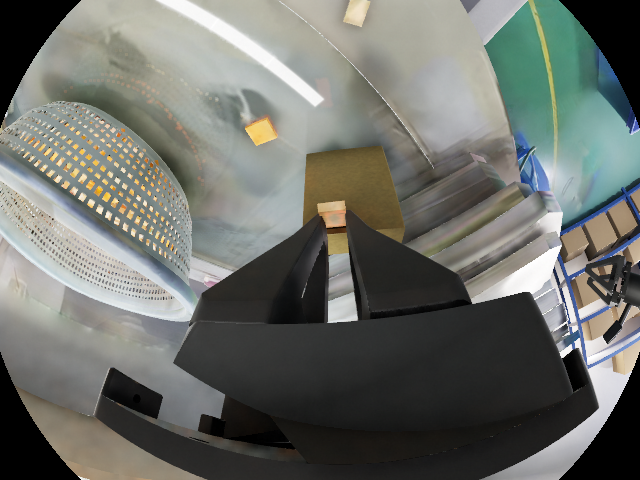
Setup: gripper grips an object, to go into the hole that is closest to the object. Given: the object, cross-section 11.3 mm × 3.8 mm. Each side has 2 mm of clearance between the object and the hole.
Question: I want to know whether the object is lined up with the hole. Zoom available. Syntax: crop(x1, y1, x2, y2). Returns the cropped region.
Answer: crop(280, 160, 400, 280)
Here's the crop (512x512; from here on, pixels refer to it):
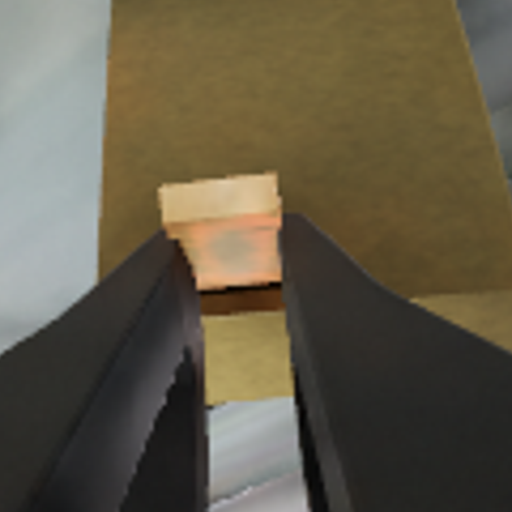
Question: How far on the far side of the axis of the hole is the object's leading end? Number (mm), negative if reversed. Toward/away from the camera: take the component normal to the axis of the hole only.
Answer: -2
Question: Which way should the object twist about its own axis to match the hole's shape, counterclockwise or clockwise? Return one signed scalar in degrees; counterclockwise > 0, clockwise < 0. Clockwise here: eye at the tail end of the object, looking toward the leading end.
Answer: -0.9
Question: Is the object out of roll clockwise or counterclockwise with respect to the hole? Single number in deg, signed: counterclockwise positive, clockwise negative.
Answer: 0.9
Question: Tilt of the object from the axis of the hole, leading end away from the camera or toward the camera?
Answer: Away
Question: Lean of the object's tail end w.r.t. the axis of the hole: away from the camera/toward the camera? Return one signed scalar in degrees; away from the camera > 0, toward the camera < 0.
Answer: -20.6
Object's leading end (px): (241, 270)
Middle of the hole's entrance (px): (243, 267)
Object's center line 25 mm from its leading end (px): (222, 208)
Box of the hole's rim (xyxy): [183, 237, 304, 297]
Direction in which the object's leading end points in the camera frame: [0.15, 0.18, 0.97]
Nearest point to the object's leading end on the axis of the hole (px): (240, 254)
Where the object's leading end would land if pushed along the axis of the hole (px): (243, 282)
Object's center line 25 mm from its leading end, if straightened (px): (214, 133)
